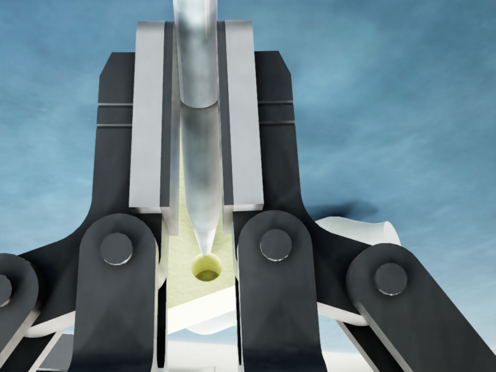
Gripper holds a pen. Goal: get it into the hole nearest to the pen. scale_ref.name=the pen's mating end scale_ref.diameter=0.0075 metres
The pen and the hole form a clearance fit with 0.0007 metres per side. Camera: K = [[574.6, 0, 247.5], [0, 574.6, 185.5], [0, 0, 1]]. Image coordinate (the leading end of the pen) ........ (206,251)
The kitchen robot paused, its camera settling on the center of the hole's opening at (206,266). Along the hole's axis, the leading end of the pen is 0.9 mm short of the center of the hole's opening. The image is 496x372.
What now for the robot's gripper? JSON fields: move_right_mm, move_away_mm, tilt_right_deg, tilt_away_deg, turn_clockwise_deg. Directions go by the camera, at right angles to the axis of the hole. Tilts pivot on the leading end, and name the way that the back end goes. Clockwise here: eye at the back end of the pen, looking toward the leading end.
{"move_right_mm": -0.1, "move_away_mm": -4.3, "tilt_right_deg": -1, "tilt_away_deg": -15, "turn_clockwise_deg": 0}

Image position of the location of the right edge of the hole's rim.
(222,265)

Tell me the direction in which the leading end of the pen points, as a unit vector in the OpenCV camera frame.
[-0.03, 0.70, 0.72]

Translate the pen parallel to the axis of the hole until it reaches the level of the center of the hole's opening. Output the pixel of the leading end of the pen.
(206,252)

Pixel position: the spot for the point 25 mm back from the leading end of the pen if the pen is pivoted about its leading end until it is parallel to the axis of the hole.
(203,212)
